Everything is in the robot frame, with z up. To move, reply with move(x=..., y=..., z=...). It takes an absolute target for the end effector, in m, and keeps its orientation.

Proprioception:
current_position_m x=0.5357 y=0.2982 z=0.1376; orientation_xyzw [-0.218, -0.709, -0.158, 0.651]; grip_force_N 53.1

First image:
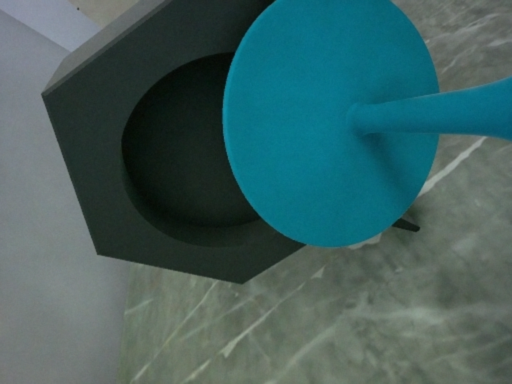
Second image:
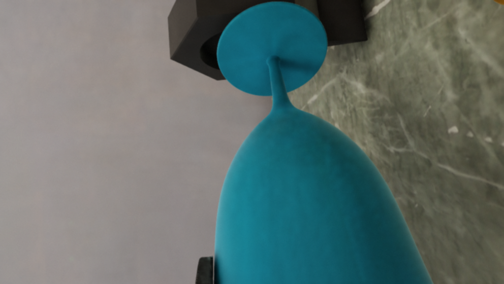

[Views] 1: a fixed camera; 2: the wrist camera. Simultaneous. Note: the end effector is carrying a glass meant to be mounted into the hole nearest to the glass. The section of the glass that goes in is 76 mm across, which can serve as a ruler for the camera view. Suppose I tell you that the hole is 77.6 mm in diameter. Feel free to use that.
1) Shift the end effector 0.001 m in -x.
move(x=0.5347, y=0.2982, z=0.1376)
